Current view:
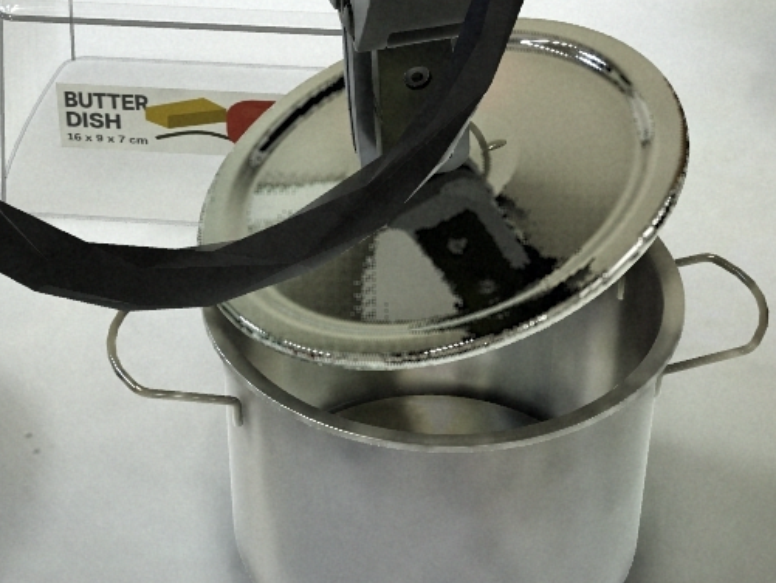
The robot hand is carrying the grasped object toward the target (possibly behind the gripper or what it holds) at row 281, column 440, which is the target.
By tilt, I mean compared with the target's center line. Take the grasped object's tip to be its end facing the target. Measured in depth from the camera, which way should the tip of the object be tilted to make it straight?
Toward the camera
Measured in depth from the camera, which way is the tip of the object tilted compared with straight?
Away from the camera
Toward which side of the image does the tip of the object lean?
Right
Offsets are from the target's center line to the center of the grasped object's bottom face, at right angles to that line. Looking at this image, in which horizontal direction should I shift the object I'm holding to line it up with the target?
To the right.
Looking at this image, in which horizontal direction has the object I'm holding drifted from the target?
To the left.
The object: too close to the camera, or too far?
Too far
